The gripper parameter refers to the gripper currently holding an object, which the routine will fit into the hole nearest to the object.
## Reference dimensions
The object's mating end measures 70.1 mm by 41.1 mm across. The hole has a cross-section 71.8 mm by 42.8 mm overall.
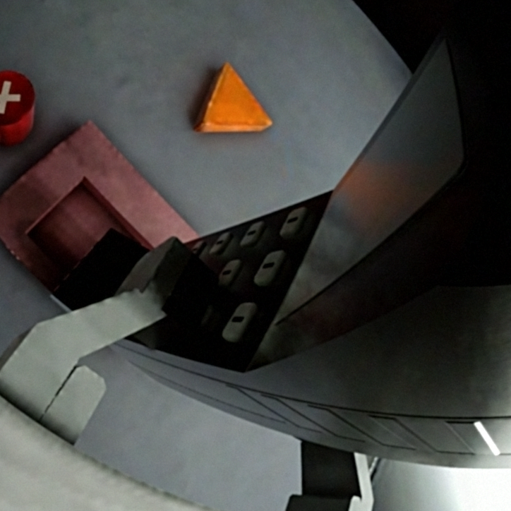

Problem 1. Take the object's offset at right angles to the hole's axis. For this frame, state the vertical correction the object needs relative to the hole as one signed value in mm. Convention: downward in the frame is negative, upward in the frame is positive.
+28.4 mm
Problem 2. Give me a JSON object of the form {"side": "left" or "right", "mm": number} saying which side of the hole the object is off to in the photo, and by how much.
{"side": "right", "mm": 12.5}
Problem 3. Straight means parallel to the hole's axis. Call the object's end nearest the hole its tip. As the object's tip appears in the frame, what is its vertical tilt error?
Tip tilted down
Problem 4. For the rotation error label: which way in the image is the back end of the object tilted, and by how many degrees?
Right, 3°
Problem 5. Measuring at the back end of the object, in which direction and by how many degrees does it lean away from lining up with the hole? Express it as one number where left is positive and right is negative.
-3°
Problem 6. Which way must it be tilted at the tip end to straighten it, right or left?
right
